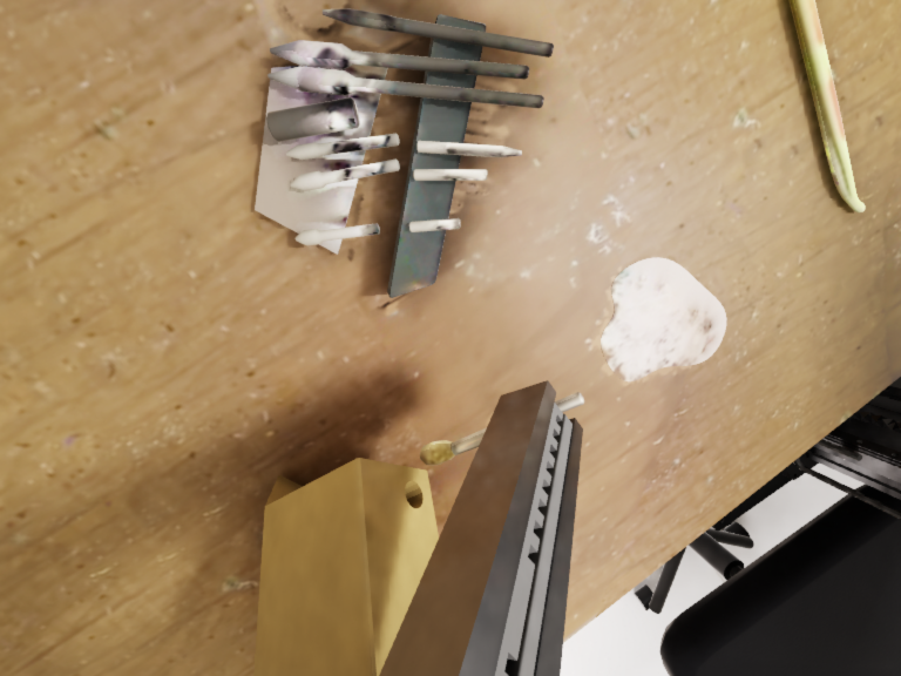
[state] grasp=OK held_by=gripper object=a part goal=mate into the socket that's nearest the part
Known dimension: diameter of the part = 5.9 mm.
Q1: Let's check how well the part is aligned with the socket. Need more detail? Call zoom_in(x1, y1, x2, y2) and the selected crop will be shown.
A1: zoom_in(390, 390, 520, 520)
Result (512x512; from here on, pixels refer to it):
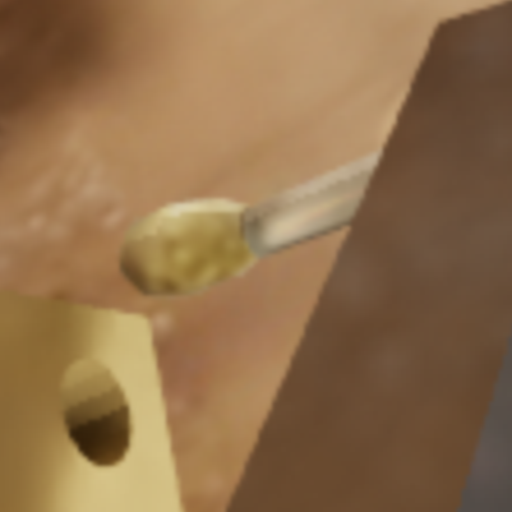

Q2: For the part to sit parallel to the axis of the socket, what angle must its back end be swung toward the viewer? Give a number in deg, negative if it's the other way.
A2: -3.9

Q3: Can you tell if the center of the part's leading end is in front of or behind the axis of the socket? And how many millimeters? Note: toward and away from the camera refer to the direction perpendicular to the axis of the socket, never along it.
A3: 7 mm behind

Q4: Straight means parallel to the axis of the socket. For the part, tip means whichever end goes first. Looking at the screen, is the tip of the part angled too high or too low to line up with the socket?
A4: Too high

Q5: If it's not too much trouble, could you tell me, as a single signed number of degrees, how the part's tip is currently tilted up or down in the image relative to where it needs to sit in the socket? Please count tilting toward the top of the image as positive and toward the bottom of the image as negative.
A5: +2.9°

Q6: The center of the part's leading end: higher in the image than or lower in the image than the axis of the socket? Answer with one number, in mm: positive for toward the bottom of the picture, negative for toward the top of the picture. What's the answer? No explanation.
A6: -7

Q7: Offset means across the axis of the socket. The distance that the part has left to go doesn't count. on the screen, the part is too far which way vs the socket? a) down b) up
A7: b

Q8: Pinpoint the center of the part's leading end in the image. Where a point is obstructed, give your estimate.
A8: (131, 268)

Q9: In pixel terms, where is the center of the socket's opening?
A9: (96, 411)

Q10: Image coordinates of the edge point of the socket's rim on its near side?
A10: (65, 428)

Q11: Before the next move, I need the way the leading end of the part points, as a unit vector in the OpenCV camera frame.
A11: [-0.77, 0.44, 0.46]

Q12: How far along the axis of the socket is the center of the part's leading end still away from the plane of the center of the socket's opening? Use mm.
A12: 2 mm

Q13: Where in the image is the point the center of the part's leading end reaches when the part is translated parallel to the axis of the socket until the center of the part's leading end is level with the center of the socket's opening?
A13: (113, 276)
